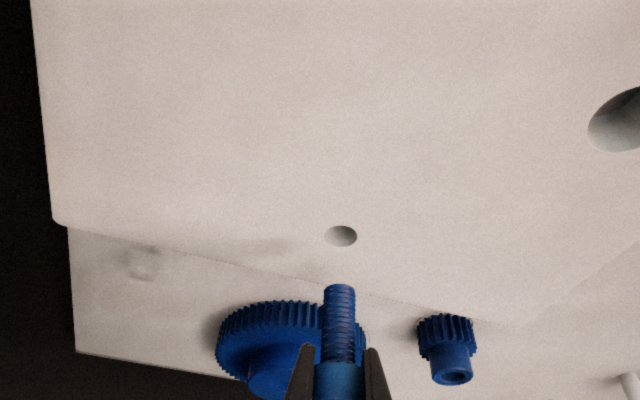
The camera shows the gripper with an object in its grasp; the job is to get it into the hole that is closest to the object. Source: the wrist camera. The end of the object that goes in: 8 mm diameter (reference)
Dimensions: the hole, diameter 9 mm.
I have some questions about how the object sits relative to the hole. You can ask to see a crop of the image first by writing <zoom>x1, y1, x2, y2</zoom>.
<zoom>190, 140, 450, 400</zoom>
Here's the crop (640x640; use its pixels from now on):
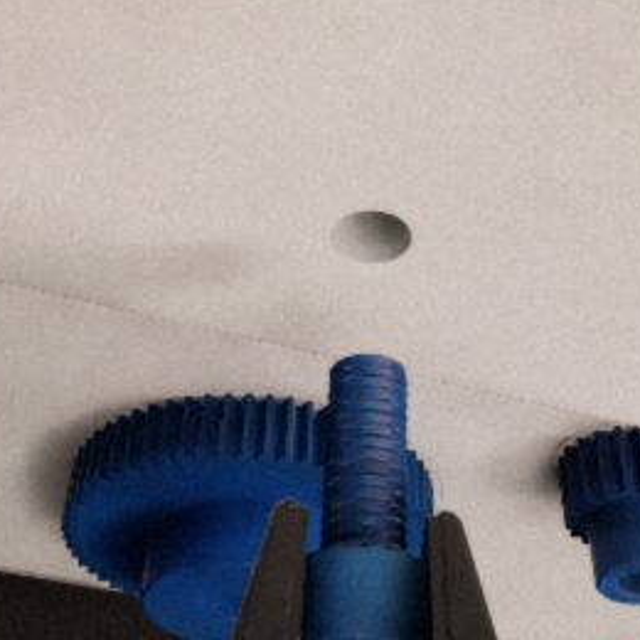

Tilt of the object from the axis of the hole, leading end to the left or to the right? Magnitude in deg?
1 deg right

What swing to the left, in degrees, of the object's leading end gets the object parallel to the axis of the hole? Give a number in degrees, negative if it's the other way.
1

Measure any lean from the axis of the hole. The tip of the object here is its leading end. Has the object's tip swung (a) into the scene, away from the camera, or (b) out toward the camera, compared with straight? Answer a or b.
b

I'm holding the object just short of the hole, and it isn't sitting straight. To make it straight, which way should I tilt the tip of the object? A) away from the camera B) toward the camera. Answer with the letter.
A

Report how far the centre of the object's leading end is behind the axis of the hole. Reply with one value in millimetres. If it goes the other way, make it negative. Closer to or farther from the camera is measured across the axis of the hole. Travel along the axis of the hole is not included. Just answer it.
1.8

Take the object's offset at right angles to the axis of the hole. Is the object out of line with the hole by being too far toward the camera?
No

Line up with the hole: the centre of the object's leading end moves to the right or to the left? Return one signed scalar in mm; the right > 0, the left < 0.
0.1

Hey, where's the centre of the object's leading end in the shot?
(368, 373)

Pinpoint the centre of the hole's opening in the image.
(370, 238)

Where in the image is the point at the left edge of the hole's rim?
(329, 238)

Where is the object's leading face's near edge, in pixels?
(368, 353)

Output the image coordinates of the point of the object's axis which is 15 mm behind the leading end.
(364, 516)

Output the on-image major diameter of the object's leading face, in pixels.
79

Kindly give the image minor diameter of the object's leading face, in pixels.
39

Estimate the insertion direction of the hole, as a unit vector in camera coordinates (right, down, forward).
[0.04, -0.71, 0.71]

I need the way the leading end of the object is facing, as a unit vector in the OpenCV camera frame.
[0.05, -0.76, 0.65]

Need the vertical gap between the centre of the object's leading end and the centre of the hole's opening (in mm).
16.5

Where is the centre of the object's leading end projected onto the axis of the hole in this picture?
(369, 363)

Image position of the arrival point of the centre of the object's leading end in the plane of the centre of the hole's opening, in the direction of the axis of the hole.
(369, 249)
